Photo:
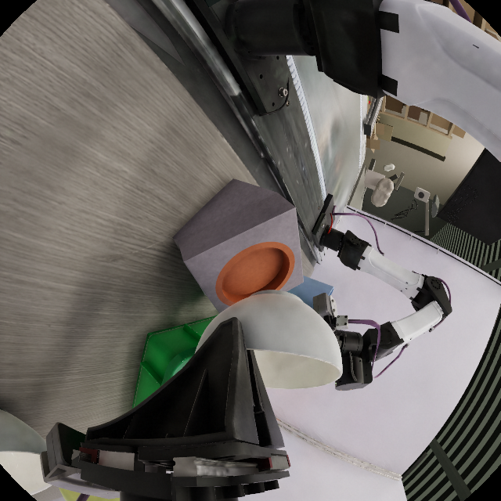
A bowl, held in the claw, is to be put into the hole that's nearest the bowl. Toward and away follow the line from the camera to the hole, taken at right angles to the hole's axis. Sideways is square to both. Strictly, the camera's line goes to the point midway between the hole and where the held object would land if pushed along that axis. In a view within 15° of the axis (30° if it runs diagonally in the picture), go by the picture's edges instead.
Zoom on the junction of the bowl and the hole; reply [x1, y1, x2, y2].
[190, 230, 380, 420]
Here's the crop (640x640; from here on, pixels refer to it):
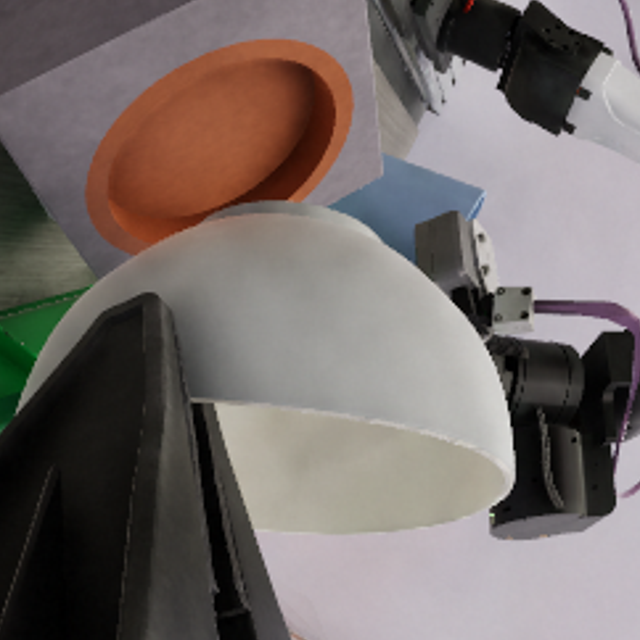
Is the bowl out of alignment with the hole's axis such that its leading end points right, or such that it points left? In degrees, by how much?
33° right
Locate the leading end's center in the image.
[288, 256]
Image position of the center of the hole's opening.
[227, 160]
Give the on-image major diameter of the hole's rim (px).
252
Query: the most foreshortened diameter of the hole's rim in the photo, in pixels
154
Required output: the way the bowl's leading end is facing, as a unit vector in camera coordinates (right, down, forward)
[0.17, -0.70, 0.70]
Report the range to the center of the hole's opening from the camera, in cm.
23.9 cm
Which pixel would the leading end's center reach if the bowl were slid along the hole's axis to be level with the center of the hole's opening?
[226, 161]
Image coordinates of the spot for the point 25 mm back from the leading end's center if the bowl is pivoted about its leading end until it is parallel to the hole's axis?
[332, 324]
